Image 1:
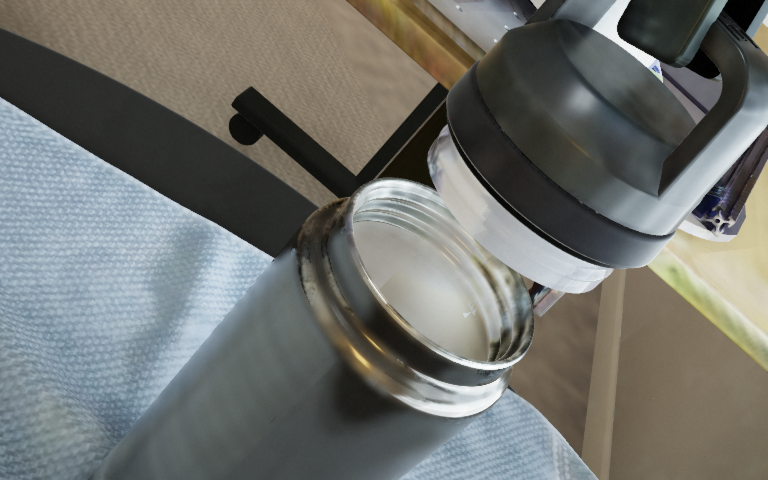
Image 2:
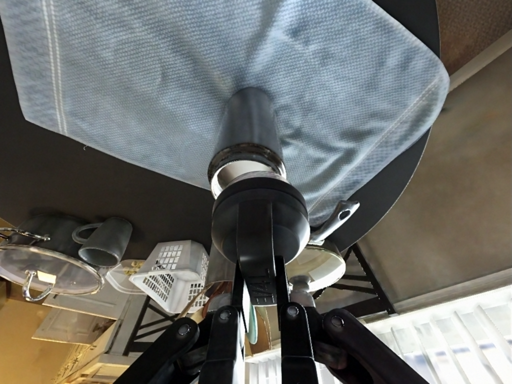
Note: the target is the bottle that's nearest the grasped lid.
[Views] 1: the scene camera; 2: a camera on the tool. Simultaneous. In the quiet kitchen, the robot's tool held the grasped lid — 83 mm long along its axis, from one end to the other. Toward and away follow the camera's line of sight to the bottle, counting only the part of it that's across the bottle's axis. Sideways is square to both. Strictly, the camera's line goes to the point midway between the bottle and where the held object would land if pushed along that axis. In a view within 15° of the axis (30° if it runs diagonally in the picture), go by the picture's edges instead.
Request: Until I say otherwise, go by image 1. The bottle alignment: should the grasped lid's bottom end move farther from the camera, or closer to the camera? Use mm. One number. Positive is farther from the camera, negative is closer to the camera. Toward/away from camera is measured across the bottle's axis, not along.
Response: -14
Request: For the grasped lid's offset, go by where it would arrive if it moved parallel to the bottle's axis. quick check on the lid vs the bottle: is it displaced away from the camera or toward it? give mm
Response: away from the camera, 14 mm
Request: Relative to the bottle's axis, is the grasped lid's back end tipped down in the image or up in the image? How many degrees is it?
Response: 4.1° up
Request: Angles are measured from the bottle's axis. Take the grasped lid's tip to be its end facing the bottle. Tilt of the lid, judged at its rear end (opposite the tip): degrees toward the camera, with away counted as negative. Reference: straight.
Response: -2.4°
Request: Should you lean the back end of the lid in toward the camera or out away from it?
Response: toward
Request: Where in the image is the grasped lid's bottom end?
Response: x=516, y=210
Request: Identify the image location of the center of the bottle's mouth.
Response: x=446, y=266
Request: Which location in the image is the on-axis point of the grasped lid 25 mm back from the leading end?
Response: x=567, y=153
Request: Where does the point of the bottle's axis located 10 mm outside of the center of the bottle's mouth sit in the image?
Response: x=465, y=247
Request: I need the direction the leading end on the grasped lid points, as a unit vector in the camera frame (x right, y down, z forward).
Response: [-0.54, 0.67, 0.52]
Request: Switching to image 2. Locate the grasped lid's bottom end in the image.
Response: x=259, y=202
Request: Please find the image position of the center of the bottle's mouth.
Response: x=246, y=189
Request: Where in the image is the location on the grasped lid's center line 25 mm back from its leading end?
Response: x=260, y=221
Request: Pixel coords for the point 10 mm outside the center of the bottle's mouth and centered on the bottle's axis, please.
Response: x=246, y=196
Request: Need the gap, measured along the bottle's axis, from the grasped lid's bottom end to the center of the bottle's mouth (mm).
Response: 24
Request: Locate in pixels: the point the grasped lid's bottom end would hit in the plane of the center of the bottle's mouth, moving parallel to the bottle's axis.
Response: x=259, y=185
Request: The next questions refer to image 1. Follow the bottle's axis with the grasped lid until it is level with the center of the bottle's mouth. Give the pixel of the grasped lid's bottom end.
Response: x=468, y=256
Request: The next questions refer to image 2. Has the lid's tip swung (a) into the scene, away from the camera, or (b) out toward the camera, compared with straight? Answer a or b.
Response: a
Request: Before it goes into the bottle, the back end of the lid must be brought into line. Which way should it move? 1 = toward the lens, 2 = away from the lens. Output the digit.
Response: 2
